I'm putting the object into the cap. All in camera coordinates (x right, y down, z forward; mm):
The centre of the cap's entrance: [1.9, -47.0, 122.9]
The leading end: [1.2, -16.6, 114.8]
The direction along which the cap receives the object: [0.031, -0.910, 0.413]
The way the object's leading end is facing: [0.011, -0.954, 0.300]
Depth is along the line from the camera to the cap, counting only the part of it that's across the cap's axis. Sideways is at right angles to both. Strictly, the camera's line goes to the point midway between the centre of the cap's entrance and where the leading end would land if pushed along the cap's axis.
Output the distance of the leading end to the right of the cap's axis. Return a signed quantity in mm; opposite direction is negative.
+0.2

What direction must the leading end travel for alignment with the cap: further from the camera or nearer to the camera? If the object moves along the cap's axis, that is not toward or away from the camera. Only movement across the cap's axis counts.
Nearer

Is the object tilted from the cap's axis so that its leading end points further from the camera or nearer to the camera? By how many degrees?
Nearer, 6.9 deg

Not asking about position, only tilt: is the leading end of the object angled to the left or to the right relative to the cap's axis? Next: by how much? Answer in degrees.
Left, 1.2 deg
